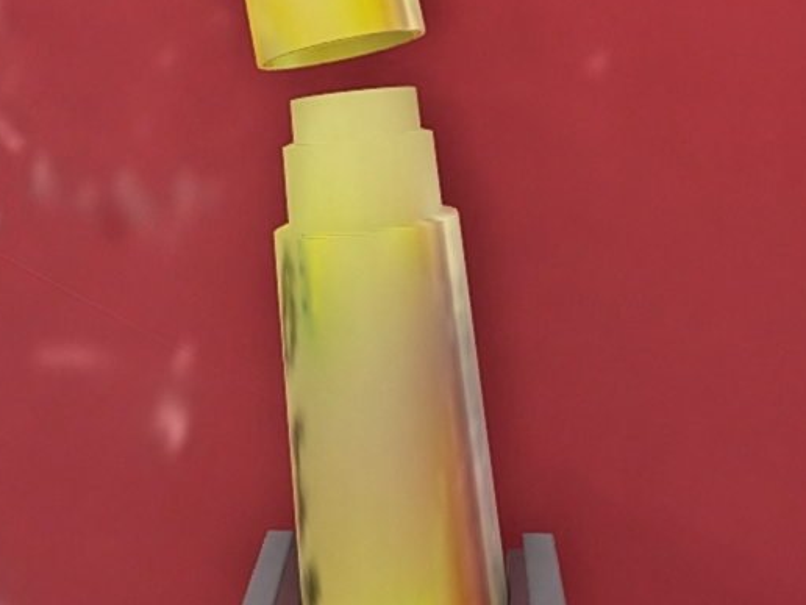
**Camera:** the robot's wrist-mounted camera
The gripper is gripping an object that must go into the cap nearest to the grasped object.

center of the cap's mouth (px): (342, 50)
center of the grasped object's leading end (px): (353, 94)
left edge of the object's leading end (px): (290, 101)
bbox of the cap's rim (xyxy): [268, 31, 414, 67]
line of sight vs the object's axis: 87.2°
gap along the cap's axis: 0.0066 m
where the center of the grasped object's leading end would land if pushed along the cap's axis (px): (343, 47)
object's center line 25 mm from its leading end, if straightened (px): (393, 284)
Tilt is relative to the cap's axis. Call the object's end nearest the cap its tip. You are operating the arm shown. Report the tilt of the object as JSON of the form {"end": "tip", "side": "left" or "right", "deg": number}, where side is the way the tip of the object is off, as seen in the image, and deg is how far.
{"end": "tip", "side": "right", "deg": 5.9}
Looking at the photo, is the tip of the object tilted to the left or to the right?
To the right.
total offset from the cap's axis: 0.0022 m
